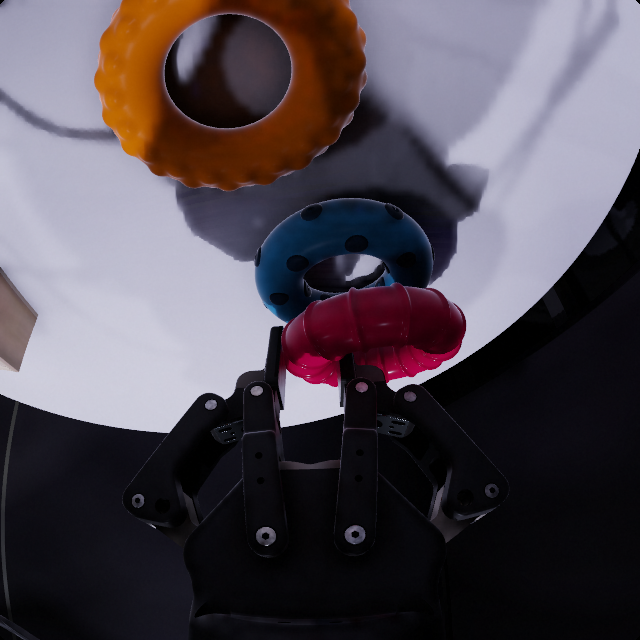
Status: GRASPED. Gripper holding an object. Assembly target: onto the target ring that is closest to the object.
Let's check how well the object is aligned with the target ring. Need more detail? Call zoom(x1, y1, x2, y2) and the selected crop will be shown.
zoom(220, 160, 540, 480)
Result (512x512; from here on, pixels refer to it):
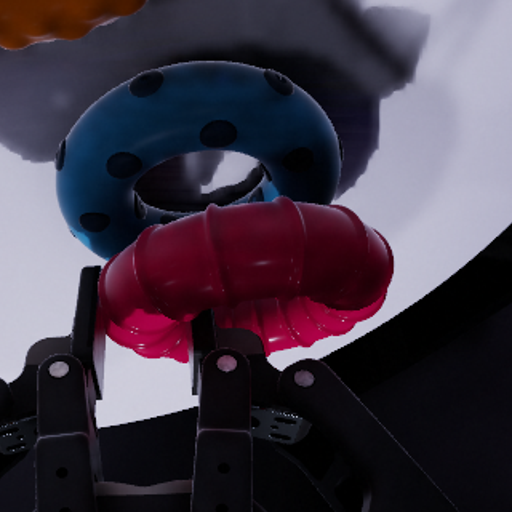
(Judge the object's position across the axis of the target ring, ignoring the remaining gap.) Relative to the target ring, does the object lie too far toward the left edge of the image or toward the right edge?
It lies too far toward the right edge.
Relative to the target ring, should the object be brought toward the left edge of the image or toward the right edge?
It should be brought toward the left edge.
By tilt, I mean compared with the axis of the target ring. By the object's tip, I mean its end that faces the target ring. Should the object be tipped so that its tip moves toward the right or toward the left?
Its tip should move toward the left.
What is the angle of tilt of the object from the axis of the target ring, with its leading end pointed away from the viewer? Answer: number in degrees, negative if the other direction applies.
-8
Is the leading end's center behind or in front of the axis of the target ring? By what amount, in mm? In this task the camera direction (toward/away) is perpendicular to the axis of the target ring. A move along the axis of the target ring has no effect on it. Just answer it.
13.4 mm behind
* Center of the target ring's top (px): [206, 218]
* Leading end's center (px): [240, 256]
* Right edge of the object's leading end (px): [358, 238]
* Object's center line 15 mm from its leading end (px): [246, 299]
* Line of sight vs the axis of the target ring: 54°
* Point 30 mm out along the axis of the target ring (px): [220, 303]
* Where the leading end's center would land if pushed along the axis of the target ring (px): [236, 237]
